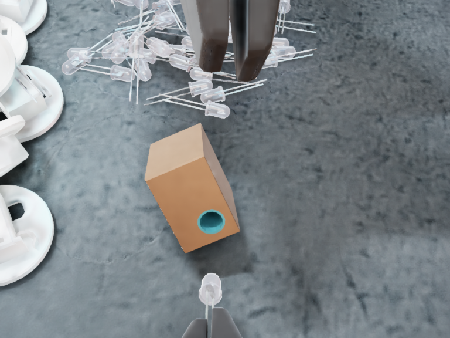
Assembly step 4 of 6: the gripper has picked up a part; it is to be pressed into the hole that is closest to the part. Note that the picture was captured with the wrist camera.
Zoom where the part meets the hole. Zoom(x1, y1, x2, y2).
zoom(150, 168, 320, 338)
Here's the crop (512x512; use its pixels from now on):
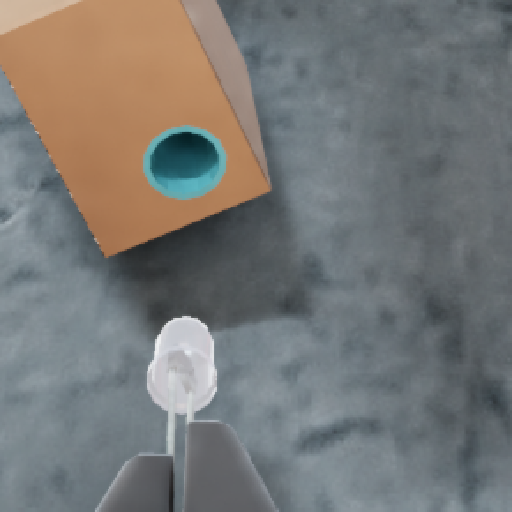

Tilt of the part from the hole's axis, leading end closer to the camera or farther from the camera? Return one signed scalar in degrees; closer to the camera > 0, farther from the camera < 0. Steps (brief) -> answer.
If it were straight, the part would be seen about 36° from end-on
It's seen about 27° from end-on
Its rear end leans 36 - 27 = 9° closer to the camera, so its leading end points farther from the camera
Answer: -9

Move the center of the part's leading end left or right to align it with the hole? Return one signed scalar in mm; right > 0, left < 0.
1.3

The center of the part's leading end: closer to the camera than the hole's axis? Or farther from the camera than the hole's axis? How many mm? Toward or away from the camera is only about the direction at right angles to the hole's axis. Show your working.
Leading end at [186, 333], hole at [184, 163]
Gap along the axis ≈ 12.4 mm
Pushed straight in, it lands at [179, 254]
Its miss has a component of 90.2 px farther from the camera
Scale that way ≈ 9.39 px/mm
Offset = 90.2 / 9.39 = 9.6 mm
Answer: farther, 9.6 mm

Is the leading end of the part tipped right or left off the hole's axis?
right

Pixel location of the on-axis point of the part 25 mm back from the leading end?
[172, 499]

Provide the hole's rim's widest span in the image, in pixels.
70 px

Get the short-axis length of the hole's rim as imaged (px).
60 px

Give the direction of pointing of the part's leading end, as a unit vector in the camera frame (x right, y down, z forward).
[0.01, -0.25, 0.97]

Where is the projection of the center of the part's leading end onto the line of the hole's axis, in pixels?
[192, 236]
